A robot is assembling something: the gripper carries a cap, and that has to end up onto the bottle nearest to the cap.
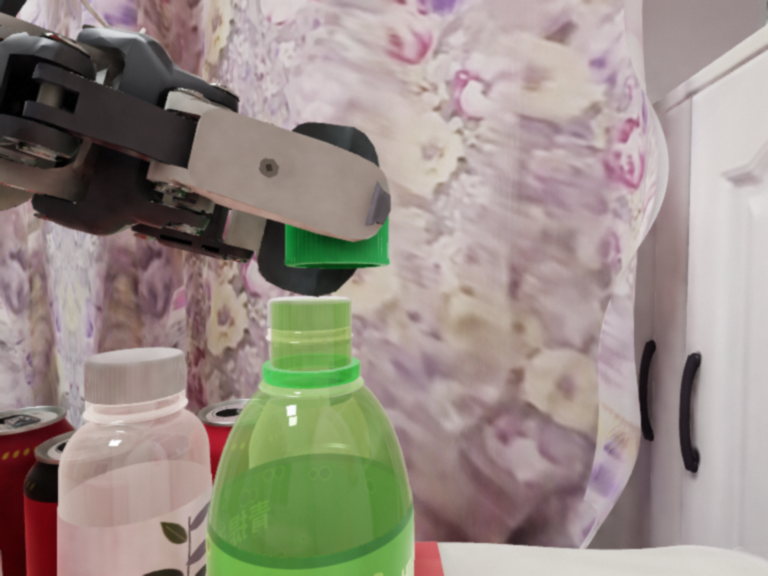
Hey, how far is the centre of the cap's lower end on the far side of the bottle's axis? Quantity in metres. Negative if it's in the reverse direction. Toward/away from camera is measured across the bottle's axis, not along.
-0.0064
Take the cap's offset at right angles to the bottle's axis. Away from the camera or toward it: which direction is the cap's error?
Toward the camera.
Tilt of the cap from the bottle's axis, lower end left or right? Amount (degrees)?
0.0°
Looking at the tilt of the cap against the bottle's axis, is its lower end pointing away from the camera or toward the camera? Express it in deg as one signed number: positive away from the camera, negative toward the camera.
-2.9
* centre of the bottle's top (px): [312, 362]
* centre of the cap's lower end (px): [338, 265]
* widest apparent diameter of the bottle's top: 98 px
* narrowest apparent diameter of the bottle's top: 20 px
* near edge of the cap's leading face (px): [339, 262]
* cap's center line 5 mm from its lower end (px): [337, 249]
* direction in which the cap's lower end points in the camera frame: [0.01, 1.00, -0.01]
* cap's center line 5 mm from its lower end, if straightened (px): [337, 249]
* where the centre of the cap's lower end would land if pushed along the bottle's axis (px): [338, 365]
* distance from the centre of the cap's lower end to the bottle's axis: 0.0104 m
